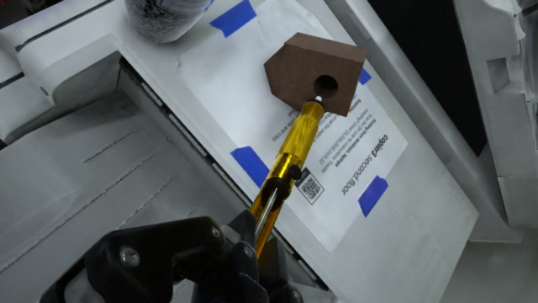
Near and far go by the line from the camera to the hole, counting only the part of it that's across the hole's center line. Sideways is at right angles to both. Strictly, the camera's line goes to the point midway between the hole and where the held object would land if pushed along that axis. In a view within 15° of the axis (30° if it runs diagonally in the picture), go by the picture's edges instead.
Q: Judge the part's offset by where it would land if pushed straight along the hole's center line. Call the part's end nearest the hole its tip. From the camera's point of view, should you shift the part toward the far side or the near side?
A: The near side

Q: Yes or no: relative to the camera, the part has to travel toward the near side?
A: Yes

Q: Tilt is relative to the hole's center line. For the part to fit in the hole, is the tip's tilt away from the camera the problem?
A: No

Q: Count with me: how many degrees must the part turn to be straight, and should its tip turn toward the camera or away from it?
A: 6 degrees, away from the camera.
